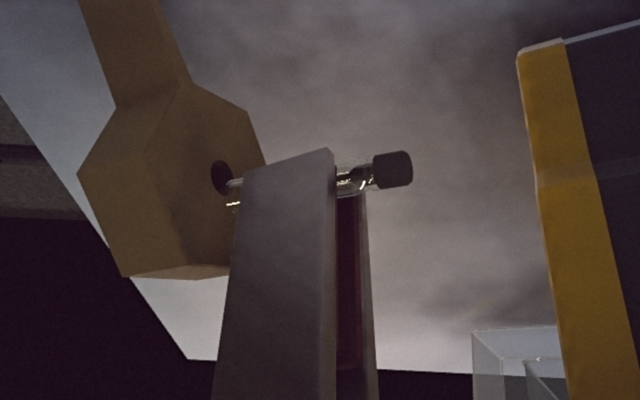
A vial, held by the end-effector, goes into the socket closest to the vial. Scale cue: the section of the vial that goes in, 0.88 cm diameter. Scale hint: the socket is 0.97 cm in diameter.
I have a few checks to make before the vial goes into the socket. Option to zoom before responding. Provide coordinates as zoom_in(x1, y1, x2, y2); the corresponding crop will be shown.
zoom_in(150, 140, 270, 260)
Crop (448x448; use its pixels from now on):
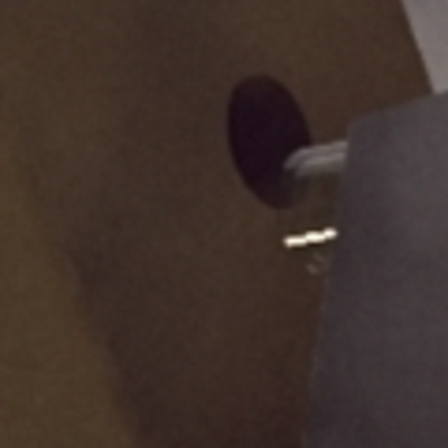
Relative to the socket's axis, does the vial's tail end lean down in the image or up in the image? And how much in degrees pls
3° down
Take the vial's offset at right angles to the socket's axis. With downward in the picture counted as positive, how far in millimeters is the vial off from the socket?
+5 mm
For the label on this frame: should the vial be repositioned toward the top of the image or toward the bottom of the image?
Top
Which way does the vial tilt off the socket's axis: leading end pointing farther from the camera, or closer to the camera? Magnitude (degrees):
2° farther
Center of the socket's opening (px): [271, 141]
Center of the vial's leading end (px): [310, 212]
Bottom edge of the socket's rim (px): [288, 209]
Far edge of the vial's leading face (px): [346, 202]
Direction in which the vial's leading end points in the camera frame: [-0.88, 0.13, 0.46]
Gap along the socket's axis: 2 mm
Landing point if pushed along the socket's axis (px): [285, 218]
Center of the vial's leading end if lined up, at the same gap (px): [295, 135]
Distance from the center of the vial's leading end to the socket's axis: 5 mm
